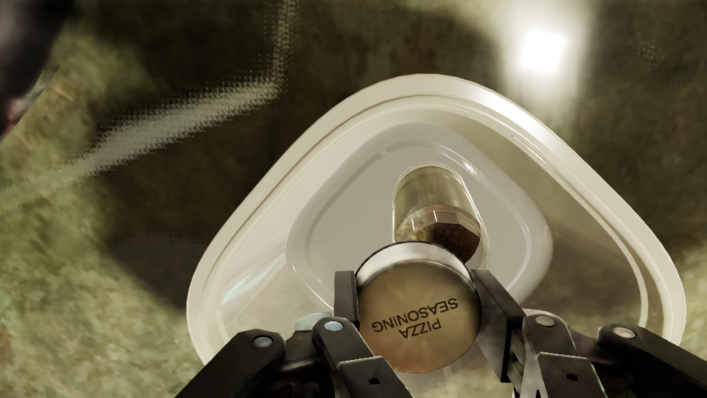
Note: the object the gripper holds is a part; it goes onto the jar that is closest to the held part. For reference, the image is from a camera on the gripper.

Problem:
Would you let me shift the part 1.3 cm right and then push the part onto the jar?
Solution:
Not yet. Tilt the part's tail end 4.6 degrees left, pivoting on its leading end. Then make that move, and slide it straight on.
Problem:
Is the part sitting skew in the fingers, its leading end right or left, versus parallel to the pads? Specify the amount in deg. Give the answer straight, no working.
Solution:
right, 3.8 degrees
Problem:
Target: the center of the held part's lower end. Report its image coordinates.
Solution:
(411, 296)
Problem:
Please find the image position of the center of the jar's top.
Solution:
(442, 262)
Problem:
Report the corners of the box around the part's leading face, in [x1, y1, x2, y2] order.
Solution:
[349, 239, 474, 349]
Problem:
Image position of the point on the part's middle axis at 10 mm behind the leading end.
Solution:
(414, 312)
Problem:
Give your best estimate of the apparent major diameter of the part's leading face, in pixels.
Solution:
125 px
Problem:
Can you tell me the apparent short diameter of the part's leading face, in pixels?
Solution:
110 px
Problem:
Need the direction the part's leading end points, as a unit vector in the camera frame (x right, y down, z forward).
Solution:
[0.01, -0.31, 0.95]
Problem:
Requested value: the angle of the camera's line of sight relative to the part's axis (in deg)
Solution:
30.6 degrees
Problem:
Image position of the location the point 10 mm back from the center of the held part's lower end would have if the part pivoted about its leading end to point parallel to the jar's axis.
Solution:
(412, 312)
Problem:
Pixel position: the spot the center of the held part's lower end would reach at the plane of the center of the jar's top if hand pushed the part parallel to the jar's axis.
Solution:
(409, 267)
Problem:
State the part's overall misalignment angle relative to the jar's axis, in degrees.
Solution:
4.7 degrees
